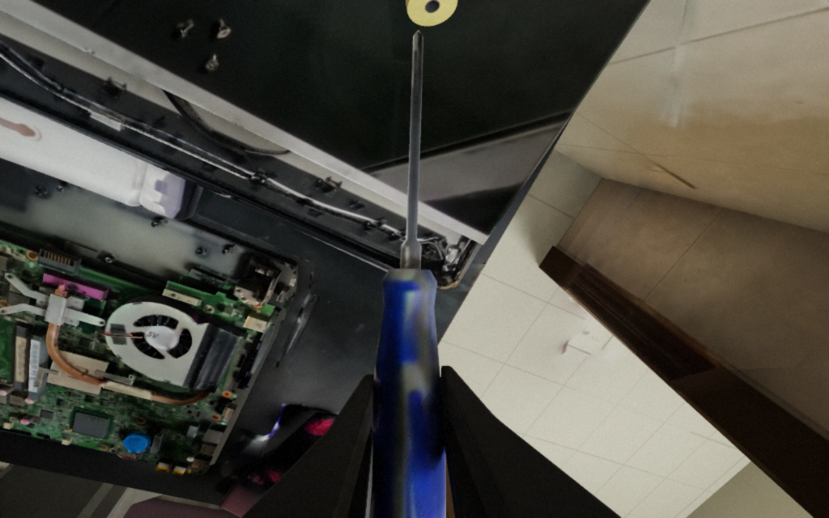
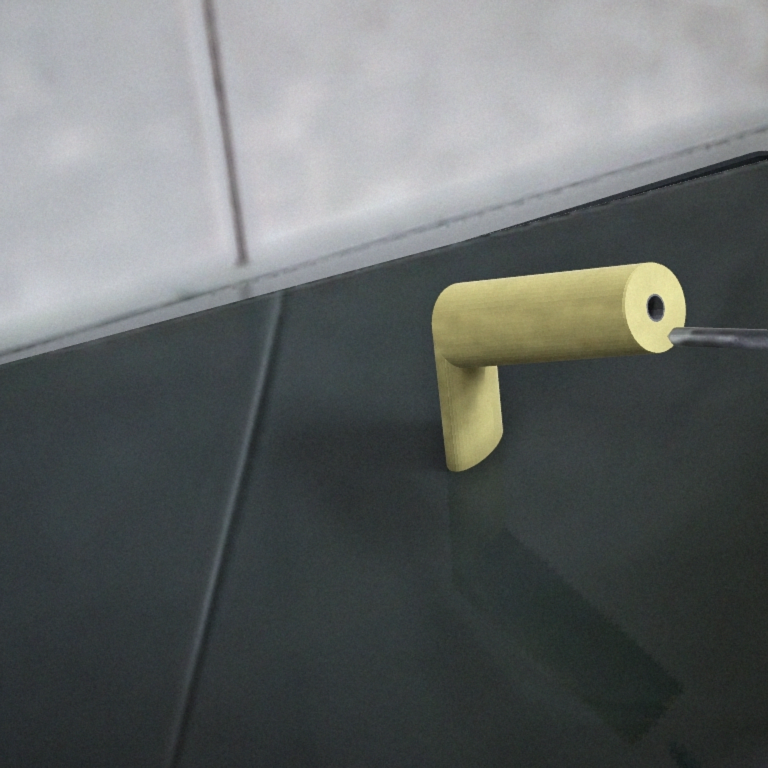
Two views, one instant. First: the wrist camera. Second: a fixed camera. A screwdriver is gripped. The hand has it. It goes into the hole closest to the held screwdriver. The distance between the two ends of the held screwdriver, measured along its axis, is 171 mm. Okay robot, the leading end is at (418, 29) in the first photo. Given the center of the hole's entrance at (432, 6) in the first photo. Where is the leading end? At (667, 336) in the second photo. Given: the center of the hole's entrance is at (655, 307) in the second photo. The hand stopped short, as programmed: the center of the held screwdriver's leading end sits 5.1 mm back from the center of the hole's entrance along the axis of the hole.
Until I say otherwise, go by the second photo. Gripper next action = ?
Swing the screwdriver's rear end 4° toward the top of the picture and 9° away from the viewer, pivoting on its leading end. Move the screwdriver 6 mm toward the top of the picture and 3 mm away from the viewer. Then guide it straight in.
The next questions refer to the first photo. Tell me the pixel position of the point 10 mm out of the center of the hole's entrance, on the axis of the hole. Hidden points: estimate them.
(436, 33)
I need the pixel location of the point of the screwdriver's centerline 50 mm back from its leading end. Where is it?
(415, 165)
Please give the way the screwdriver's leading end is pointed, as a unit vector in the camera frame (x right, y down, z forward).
[0.02, -1.00, 0.09]
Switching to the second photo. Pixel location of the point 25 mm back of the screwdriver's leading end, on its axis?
(753, 338)
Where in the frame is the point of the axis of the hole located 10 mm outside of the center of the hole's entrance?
(694, 304)
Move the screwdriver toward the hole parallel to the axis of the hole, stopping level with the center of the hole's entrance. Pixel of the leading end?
(647, 338)
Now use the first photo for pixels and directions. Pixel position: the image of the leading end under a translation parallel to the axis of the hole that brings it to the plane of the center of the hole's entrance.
(416, 16)
